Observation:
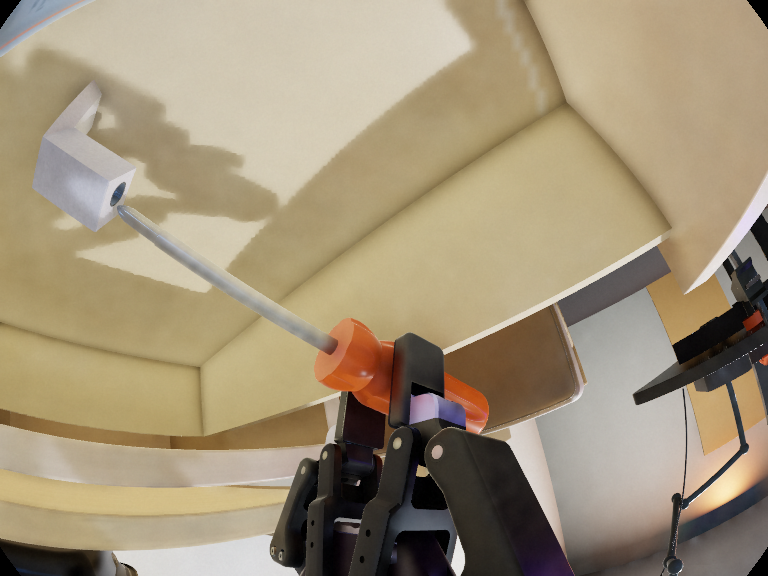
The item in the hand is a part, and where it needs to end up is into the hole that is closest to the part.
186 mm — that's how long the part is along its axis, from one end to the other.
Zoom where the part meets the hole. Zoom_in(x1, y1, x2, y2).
zoom_in(70, 160, 170, 260)
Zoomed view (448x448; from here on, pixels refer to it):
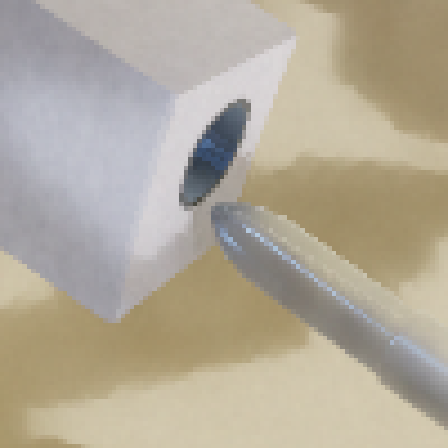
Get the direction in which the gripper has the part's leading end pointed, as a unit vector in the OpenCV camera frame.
[-0.76, -0.52, -0.39]
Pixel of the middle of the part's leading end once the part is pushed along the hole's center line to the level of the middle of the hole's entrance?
(197, 198)
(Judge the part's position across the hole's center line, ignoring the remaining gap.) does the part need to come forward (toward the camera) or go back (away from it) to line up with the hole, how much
forward, 1.8 mm
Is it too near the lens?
No
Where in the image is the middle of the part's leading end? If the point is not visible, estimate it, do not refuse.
(213, 208)
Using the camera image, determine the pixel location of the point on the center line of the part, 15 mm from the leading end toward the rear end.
(341, 303)
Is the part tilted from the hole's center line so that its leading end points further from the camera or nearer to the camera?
further
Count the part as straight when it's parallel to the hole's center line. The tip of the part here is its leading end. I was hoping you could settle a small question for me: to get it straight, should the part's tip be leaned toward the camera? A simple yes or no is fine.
Yes
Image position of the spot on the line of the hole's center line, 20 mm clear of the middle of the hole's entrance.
(399, 268)
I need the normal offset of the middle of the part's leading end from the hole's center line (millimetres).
4.2 mm
